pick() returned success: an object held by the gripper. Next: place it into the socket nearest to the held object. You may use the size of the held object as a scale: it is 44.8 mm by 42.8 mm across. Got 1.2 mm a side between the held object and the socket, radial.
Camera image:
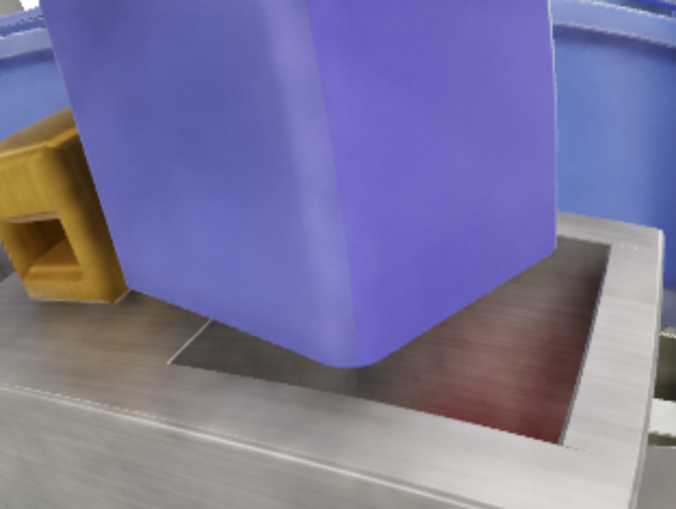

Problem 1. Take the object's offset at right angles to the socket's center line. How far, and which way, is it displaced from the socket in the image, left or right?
9 mm left
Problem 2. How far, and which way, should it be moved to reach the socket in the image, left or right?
9 mm right
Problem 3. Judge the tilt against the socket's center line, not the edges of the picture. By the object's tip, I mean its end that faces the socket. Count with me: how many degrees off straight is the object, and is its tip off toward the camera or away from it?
5 degrees, toward the camera.
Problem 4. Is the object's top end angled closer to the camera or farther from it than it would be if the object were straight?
It's angled farther from the camera.
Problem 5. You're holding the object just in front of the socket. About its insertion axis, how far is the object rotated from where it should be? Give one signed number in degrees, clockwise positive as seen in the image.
+17°
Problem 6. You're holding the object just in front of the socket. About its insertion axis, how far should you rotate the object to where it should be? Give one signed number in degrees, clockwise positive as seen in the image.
-17°
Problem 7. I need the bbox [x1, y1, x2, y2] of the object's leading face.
[117, 194, 566, 380]
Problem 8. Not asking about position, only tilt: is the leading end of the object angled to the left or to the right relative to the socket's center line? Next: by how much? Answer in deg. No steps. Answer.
left, 3 deg
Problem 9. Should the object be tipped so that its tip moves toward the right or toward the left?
Its tip should move toward the right.
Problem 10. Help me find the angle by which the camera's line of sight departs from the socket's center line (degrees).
61 deg
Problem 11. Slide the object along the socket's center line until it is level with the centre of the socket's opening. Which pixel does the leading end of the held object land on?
(342, 283)
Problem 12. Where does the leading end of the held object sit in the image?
(337, 256)
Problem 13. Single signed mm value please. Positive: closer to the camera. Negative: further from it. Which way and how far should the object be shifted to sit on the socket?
4
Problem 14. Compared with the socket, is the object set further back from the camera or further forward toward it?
Further back
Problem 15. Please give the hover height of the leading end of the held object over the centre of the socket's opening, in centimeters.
0.4 cm
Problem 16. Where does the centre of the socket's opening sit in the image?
(411, 288)
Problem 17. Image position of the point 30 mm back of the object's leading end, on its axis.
(299, 30)
